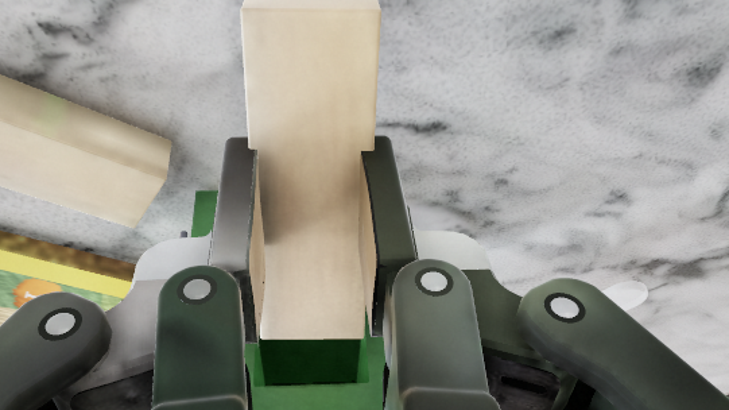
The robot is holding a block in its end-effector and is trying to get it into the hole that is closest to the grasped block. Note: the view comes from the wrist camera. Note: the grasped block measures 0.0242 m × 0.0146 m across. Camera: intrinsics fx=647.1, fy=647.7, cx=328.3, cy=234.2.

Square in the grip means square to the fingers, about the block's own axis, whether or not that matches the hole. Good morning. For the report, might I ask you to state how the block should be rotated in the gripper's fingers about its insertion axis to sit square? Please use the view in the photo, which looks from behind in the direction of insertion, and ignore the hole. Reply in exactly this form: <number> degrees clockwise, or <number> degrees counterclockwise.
2 degrees counterclockwise
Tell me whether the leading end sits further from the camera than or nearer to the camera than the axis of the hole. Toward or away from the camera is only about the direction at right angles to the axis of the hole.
further
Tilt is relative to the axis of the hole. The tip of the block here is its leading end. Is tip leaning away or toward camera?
toward
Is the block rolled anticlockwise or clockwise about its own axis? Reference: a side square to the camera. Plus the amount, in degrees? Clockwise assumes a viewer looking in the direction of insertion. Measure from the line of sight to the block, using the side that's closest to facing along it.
0°
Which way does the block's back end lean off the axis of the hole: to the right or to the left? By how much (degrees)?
0°
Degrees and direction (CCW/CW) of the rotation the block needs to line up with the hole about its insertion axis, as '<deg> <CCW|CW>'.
2 CCW
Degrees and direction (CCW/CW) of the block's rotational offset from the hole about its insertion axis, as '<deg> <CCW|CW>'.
2 CW
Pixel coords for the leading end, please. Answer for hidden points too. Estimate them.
(312, 319)
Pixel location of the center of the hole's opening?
(310, 350)
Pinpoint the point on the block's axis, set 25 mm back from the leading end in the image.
(312, 233)
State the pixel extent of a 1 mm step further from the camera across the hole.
3.6
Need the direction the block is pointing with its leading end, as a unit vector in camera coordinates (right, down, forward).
[-0.01, 0.84, 0.54]
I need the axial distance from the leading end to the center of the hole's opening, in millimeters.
9.3
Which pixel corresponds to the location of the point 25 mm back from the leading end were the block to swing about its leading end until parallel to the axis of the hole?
(311, 259)
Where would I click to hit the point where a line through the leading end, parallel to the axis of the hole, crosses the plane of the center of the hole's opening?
(312, 338)
